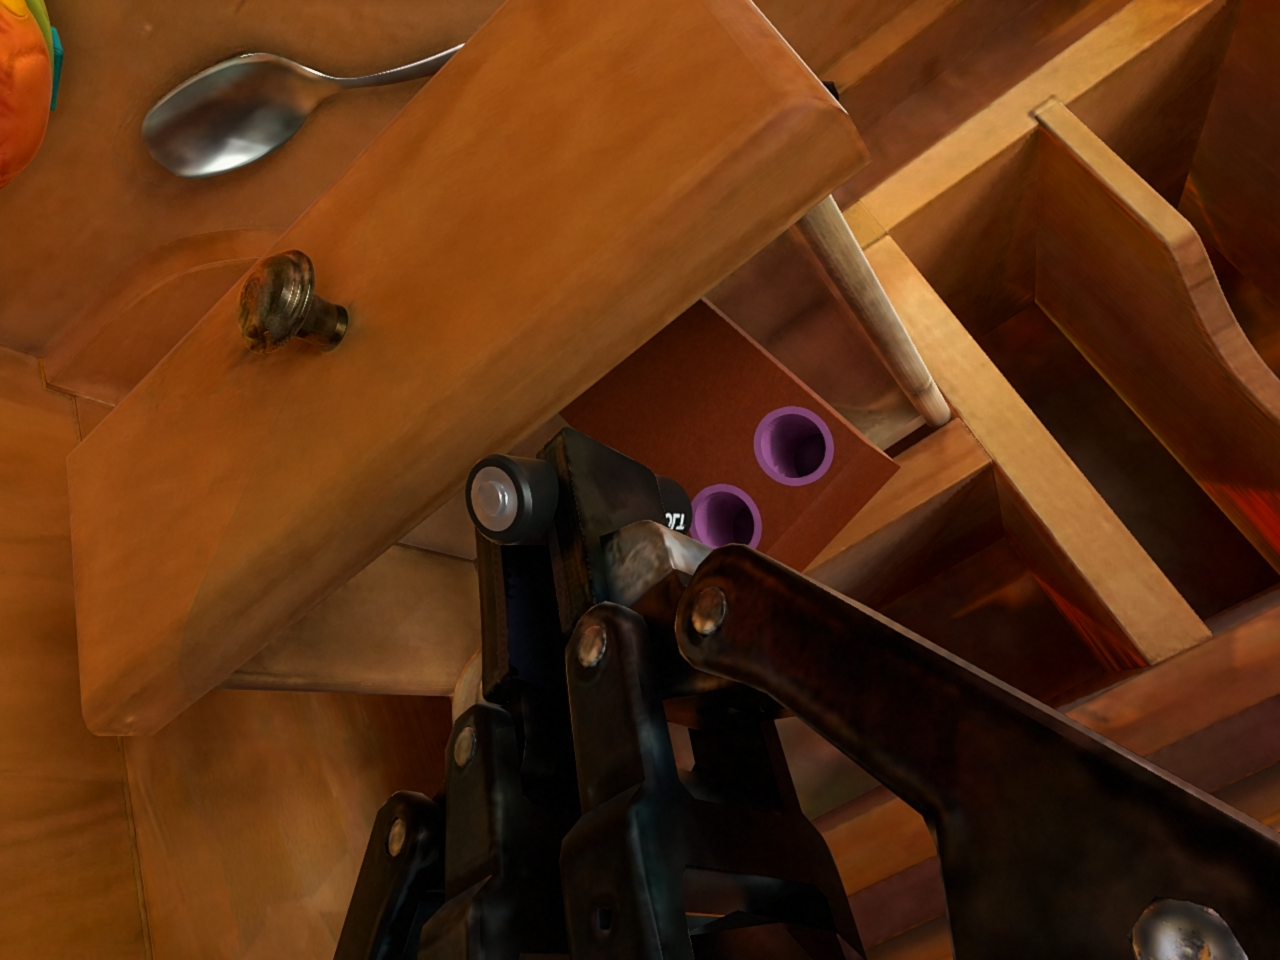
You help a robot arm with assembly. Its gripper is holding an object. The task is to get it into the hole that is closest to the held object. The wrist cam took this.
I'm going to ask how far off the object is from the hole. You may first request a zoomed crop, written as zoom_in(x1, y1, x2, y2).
zoom_in(420, 300, 790, 670)
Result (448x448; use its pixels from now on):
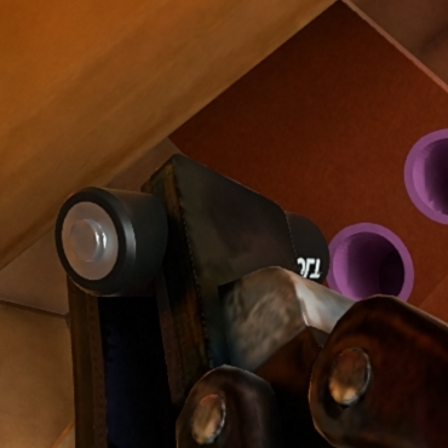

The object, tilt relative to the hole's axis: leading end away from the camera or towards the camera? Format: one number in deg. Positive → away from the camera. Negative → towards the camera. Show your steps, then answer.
Leading end at [298, 253]
50 mm back along its center line: [77, 243]
If it were straight, that would be at [94, 200]
The difference has a component of 6.7 px away from the camera
At about 6.0 px/mm, that's 6.7 / 6.0 = 1.1 mm
Its rear end leans asin(1.1 / 50) = 1° that way, so its leading end points towards the camera
Answer: -1

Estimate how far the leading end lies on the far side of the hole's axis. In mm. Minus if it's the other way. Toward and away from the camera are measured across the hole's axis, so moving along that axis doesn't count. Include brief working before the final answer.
Leading end at [298, 253], hole at [368, 269]
Gap along the axis ≈ 25.8 mm
Pushed straight in, it lands at [366, 270]
Its miss has a component of 1.1 px away from the camera
Scale that way ≈ 4.77 px/mm
Offset = 1.1 / 4.77 = 0.2 mm
Answer: +0.2

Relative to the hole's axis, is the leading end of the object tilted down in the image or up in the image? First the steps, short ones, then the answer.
Leading end at [298, 253]
50 mm back along its center line: [77, 243]
If it were straight, that would be at [94, 200]
The difference has a component of 46.5 px down in the image
At about 8.17 px/mm, that's 46.5 / 8.17 = 5.7 mm
Its rear end leans asin(5.7 / 50) = 7° that way, so its leading end points up in the image
Answer: Up

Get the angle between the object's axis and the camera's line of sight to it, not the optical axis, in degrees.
33°

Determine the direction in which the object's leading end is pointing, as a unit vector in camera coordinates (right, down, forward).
[0.57, 0.05, 0.82]

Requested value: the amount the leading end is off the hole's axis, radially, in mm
0.3 mm
